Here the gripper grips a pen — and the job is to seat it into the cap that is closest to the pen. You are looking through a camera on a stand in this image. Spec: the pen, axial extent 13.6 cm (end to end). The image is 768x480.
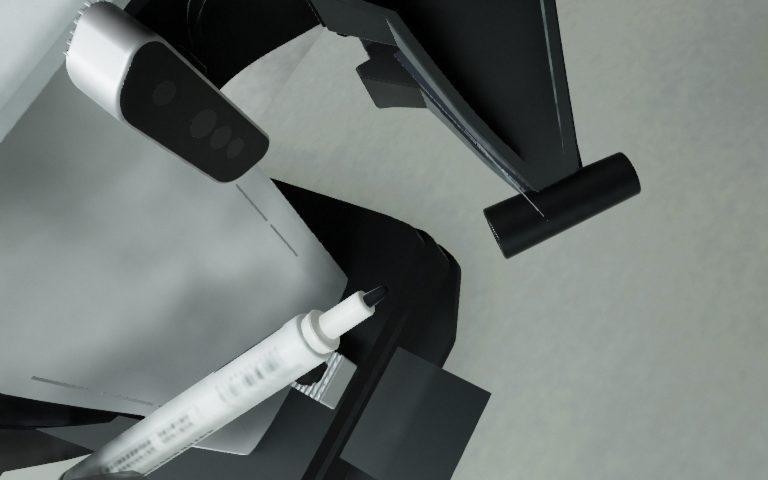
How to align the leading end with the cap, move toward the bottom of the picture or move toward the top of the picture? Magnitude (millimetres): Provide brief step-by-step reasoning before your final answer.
Leading end at (388, 287), cap at (494, 234)
Gap along the axis ≈ 31.1 mm
Pushed straight in, it lands at (495, 237)
Its miss has a component of 3.3 px toward the bottom of the picture
Scale that way ≈ 3.88 px/mm
Offset = 3.3 / 3.88 = 0.9 mm
Answer: 0.9 mm up

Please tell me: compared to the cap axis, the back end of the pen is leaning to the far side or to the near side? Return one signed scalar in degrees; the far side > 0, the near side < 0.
13

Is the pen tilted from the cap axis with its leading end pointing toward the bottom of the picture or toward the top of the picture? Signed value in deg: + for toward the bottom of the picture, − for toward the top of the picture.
-8

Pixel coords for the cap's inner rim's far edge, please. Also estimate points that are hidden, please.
(493, 234)

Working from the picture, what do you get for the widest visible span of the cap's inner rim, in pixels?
46

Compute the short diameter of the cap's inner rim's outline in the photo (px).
1

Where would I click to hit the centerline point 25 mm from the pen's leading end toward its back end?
(318, 333)

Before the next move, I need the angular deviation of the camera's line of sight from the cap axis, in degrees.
89

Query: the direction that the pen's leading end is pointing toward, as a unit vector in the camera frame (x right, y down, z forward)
[0.78, -0.53, -0.34]
